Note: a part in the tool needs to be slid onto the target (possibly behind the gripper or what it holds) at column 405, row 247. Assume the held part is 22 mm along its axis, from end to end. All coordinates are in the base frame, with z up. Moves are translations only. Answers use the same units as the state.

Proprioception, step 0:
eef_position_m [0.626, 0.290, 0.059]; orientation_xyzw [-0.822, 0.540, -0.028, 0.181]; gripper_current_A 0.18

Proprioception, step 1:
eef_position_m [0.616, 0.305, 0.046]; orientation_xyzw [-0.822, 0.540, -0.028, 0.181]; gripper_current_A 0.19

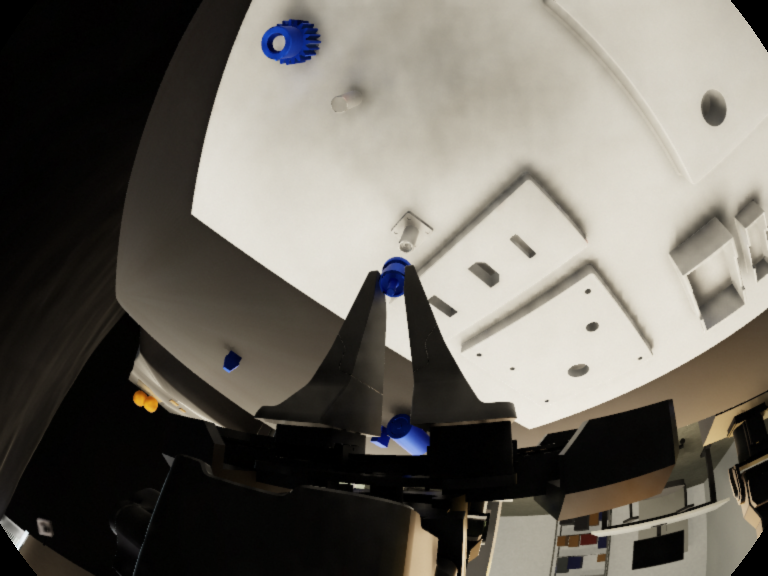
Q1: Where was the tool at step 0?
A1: [0.626, 0.290, 0.059]
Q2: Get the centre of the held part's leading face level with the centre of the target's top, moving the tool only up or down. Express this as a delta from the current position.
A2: [0.000, 0.000, -0.014]
